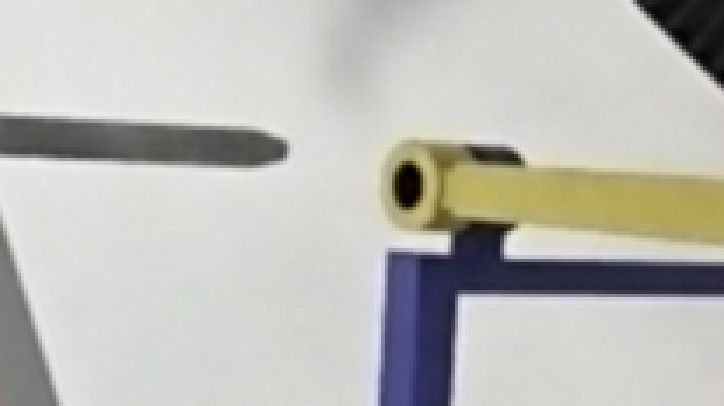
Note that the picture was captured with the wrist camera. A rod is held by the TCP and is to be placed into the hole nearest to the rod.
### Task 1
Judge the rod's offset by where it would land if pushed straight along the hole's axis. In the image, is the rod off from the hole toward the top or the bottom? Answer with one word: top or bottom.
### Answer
top
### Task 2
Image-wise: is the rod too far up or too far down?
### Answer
Too far up
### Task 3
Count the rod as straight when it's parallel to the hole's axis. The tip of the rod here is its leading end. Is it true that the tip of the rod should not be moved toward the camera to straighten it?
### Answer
Yes
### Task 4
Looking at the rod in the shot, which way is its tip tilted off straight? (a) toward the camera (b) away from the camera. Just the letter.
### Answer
a
